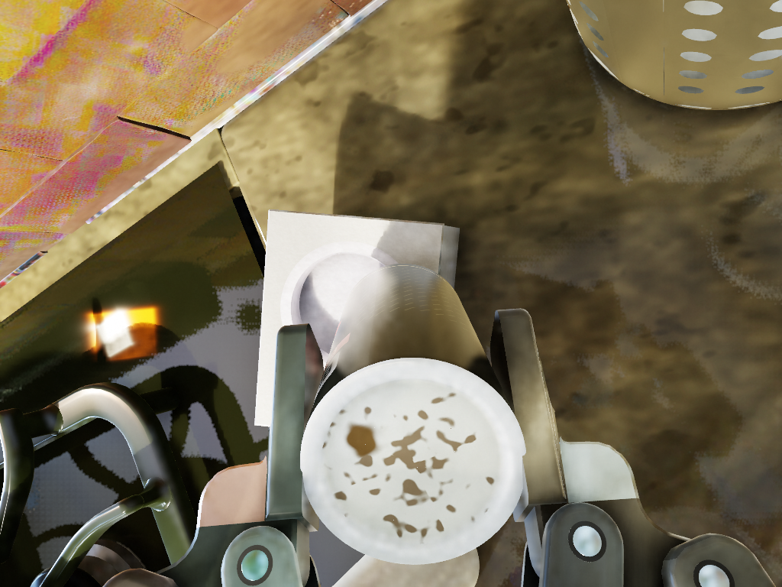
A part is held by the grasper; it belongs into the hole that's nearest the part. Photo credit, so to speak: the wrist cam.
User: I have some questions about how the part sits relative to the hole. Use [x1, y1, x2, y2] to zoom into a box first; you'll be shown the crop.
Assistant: [260, 150, 640, 530]
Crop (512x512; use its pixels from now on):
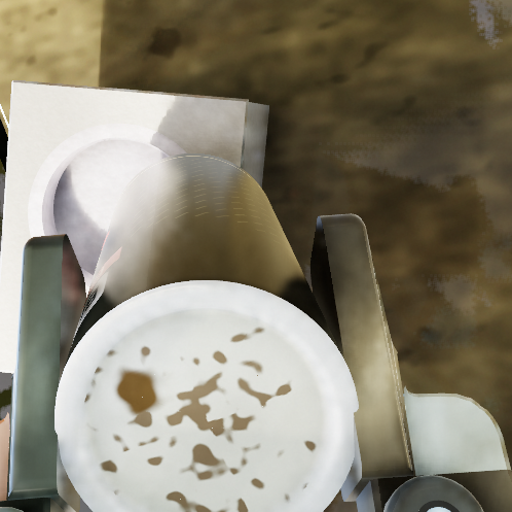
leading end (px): [193, 232]
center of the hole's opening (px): [119, 216]
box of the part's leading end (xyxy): [112, 152, 274, 308]
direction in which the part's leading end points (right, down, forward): [0.01, -0.23, 0.97]
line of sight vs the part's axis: 16 deg
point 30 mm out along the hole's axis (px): [98, 231]
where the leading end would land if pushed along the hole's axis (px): [195, 227]
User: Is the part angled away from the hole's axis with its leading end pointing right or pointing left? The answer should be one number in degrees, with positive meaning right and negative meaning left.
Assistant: -4
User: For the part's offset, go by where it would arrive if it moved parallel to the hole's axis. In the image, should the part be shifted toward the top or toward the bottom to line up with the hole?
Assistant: Toward the top
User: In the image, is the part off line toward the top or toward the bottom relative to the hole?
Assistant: Toward the bottom
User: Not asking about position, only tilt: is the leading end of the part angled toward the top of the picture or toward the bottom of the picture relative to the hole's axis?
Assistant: up
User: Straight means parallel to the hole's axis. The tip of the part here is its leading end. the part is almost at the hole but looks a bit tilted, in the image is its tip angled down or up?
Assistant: its tip is angled up.
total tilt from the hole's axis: 9 deg
